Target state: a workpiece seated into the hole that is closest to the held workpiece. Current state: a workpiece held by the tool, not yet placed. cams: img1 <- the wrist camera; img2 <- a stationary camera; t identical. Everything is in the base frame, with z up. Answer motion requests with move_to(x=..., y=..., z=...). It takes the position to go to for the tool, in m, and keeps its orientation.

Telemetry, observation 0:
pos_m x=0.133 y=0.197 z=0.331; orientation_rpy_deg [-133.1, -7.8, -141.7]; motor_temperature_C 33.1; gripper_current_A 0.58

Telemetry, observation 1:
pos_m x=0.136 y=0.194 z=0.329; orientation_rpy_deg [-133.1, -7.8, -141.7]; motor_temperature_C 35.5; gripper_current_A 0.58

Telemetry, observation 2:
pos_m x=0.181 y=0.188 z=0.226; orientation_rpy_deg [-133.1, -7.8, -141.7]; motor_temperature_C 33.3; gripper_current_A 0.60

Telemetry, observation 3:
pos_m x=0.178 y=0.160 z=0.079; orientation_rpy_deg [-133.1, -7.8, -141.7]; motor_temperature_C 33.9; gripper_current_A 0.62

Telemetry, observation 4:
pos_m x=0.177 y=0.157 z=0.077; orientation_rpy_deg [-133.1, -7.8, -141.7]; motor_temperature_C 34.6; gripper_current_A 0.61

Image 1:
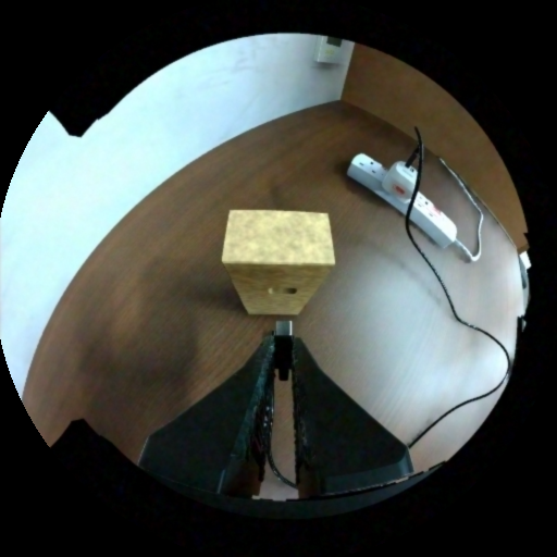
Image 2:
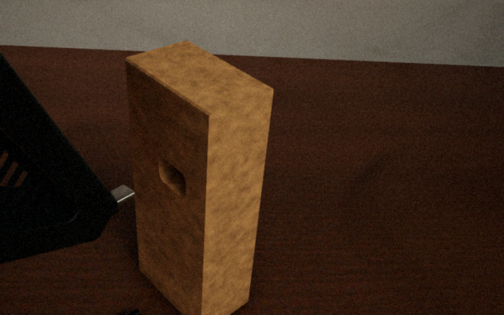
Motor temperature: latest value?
34.6 C
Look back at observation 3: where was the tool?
x=0.178 y=0.160 z=0.079
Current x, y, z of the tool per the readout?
x=0.177 y=0.157 z=0.077
